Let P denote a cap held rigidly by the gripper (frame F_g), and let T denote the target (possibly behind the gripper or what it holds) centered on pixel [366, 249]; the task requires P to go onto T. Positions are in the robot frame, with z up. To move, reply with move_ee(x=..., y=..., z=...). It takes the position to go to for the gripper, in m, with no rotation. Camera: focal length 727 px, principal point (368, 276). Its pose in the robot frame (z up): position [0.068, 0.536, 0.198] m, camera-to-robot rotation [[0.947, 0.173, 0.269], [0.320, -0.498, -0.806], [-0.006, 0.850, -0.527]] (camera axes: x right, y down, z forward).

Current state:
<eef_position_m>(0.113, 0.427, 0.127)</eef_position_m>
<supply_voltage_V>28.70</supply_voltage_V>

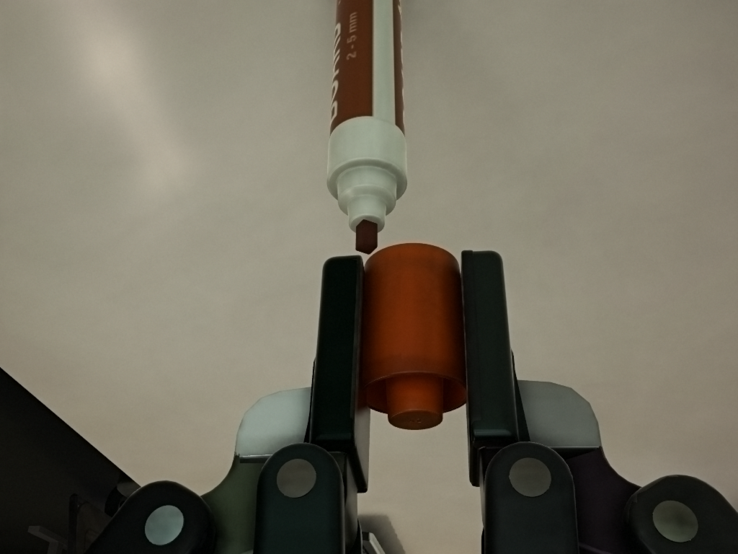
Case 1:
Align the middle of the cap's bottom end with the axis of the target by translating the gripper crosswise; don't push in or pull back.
move_ee(x=0.108, y=0.415, z=0.127)

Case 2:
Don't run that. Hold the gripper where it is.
move_ee(x=0.113, y=0.427, z=0.127)
